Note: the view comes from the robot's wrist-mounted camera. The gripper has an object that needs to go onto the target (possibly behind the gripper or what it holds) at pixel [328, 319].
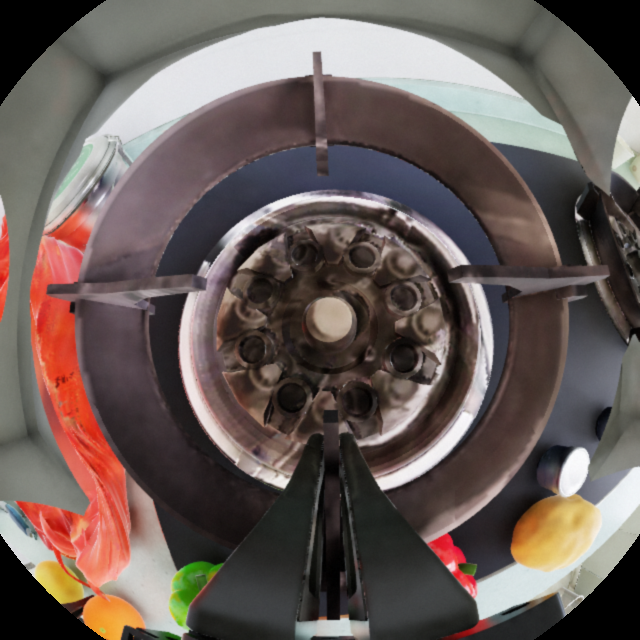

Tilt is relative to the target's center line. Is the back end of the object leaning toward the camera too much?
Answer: Yes

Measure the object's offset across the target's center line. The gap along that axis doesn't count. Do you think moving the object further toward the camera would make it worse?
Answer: No
